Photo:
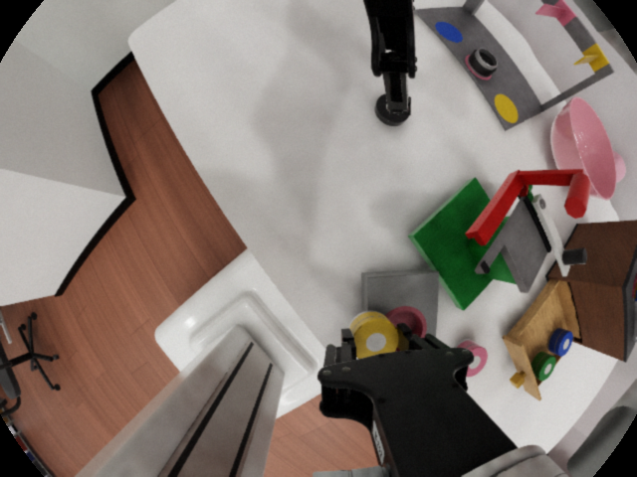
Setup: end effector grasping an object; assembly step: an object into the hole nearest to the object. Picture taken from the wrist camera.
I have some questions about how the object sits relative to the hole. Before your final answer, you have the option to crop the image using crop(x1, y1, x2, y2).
crop(260, 250, 440, 430)
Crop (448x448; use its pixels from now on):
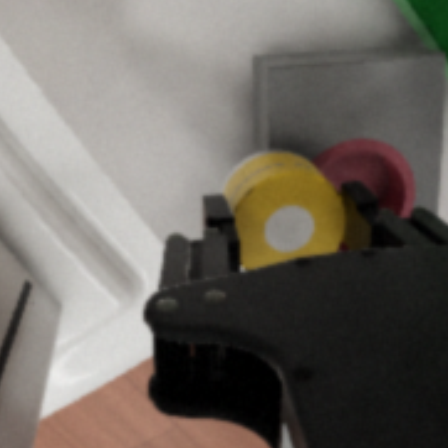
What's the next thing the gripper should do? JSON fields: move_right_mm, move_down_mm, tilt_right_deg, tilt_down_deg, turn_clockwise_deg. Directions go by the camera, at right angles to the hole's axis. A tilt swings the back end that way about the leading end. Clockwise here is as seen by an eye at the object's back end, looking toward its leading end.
{"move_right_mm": 32.4, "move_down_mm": 5.4, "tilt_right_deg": 0, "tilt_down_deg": 0, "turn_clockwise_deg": 0}
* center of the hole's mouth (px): (354, 203)
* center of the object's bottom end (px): (271, 199)
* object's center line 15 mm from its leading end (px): (281, 215)
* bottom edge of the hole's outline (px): (349, 254)
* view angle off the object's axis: 24°
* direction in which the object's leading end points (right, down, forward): [-0.01, 0.01, 1.00]
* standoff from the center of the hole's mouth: 3.7 mm
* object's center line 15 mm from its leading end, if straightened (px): (281, 215)
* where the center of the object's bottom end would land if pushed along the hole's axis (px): (269, 196)
